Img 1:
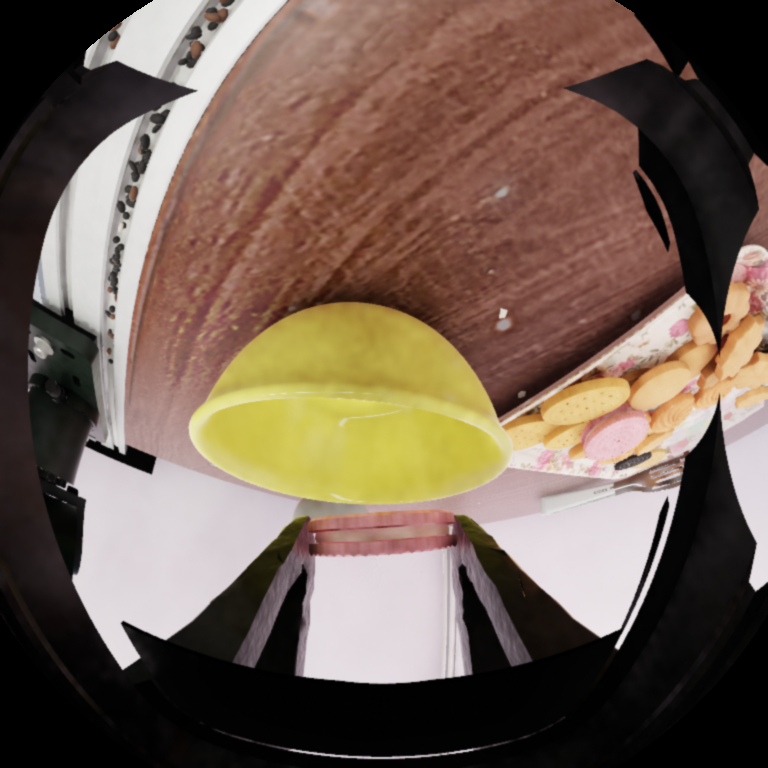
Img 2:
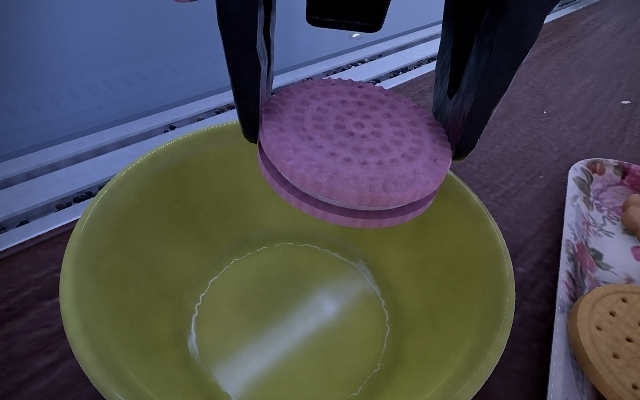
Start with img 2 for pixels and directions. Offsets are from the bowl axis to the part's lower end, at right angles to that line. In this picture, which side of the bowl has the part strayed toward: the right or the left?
It has strayed toward the right.
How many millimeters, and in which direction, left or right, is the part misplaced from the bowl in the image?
12 mm, right
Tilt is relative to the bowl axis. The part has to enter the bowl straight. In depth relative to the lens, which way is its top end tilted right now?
Toward the lens
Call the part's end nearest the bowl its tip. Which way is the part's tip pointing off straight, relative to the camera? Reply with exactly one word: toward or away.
away
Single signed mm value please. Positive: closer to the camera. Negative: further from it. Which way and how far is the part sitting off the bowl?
-7
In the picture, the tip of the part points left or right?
left
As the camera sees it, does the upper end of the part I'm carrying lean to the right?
Yes
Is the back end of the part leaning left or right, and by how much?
Right, 5°
